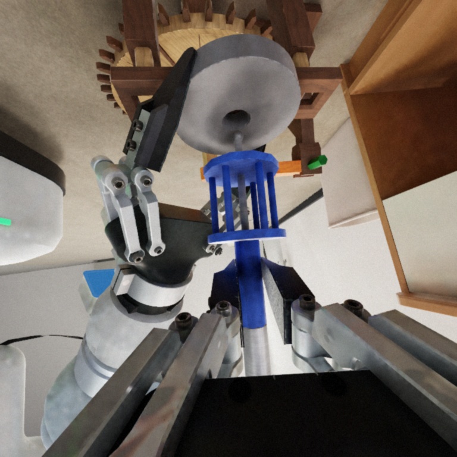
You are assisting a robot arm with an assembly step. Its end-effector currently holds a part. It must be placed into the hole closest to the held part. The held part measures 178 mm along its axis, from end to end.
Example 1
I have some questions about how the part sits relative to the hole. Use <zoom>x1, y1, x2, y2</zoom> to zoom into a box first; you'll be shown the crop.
<zoom>180, 80, 280, 180</zoom>
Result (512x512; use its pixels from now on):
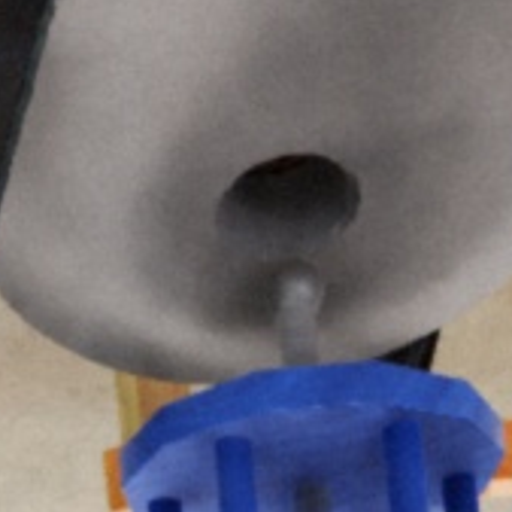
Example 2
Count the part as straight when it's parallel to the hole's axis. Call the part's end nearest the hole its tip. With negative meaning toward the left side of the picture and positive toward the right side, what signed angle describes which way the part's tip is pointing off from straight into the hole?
+4°
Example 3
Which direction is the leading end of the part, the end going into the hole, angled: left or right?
right
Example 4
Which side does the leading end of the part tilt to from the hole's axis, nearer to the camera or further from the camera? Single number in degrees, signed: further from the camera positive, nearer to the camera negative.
-4
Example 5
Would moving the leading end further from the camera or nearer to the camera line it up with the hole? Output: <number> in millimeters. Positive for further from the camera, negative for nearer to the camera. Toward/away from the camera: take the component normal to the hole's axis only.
-9.2
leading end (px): (291, 263)
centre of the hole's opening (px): (287, 210)
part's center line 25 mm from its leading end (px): (306, 440)
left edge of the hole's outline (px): (220, 226)
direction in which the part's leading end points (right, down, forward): [-0.08, -0.99, 0.11]
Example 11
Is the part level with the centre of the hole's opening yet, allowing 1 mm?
yes
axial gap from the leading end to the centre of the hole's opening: 0.7 mm
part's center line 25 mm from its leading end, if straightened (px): (319, 433)
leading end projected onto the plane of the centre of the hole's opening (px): (290, 258)
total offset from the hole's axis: 9.3 mm
